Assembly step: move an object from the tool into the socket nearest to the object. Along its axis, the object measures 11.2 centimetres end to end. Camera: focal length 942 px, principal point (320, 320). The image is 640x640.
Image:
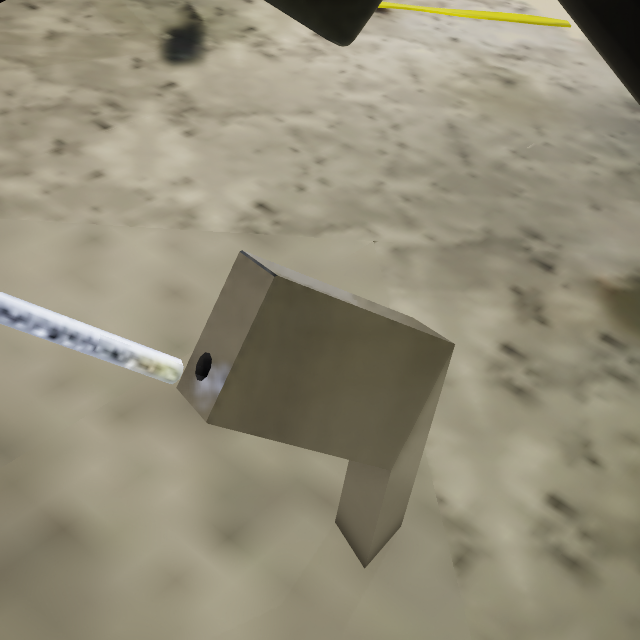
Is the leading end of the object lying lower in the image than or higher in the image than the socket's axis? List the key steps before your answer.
Leading end at (176, 372), socket at (203, 366)
Gap along the axis ≈ 4.8 mm
Pushed straight in, it lands at (194, 377)
Its miss has a component of 12.8 px toward the bottom of the picture
Scale that way ≈ 4.25 px/mm
Offset = 12.8 / 4.25 = 3.0 mm
Answer: Lower
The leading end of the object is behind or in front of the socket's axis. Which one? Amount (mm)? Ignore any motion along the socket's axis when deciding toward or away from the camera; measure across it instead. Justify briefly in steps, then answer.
Leading end at (176, 372), socket at (203, 366)
Gap along the axis ≈ 4.8 mm
Pushed straight in, it lands at (194, 377)
Its miss has a component of 6.0 px away from the viewer
Scale that way ≈ 2.11 px/mm
Offset = 6.0 / 2.11 = 2.8 mm
Answer: 2.8 mm behind
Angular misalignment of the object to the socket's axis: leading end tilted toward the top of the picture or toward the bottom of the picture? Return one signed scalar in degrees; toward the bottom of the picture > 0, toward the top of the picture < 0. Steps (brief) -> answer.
Leading end at (176, 372)
30 mm back along its center line: (62, 330)
If it were straight, that would be at (58, 338)
The difference has a component of 8.5 px toward the top of the picture
At about 4.67 px/mm, that's 8.5 / 4.67 = 1.8 mm
Its tail end leans asin(1.8 / 30) = 3° that way, so its leading end points toward the bottom of the picture
Answer: 3
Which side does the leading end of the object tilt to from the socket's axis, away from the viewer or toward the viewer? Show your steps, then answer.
If it were straight, the object would be seen about 62° from end-on
It's seen about 60° from end-on
Its tail end leans 62 - 60 = 2° toward the viewer, so its leading end points away from the viewer
Answer: Away
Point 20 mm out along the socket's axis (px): (128, 344)
